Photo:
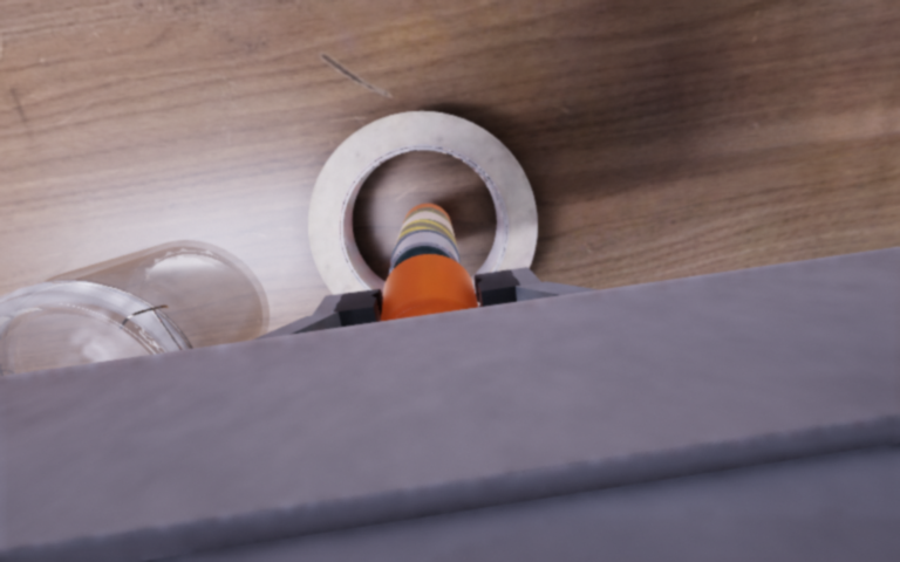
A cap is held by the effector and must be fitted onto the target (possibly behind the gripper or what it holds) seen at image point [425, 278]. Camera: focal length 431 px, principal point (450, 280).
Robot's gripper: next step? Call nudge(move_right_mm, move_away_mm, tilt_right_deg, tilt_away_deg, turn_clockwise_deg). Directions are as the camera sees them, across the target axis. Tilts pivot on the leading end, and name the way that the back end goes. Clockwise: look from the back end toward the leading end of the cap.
nudge(-1.4, 0.6, -3, -12, 0)
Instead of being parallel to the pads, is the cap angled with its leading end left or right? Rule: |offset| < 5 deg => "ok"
ok
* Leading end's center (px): (429, 294)
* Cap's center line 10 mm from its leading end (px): (430, 313)
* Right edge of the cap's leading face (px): (473, 294)
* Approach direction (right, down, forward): [-0.04, -0.30, 0.95]
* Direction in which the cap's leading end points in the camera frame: [-0.08, -0.49, 0.87]
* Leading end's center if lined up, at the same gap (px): (424, 296)
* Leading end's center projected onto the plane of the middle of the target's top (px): (429, 276)
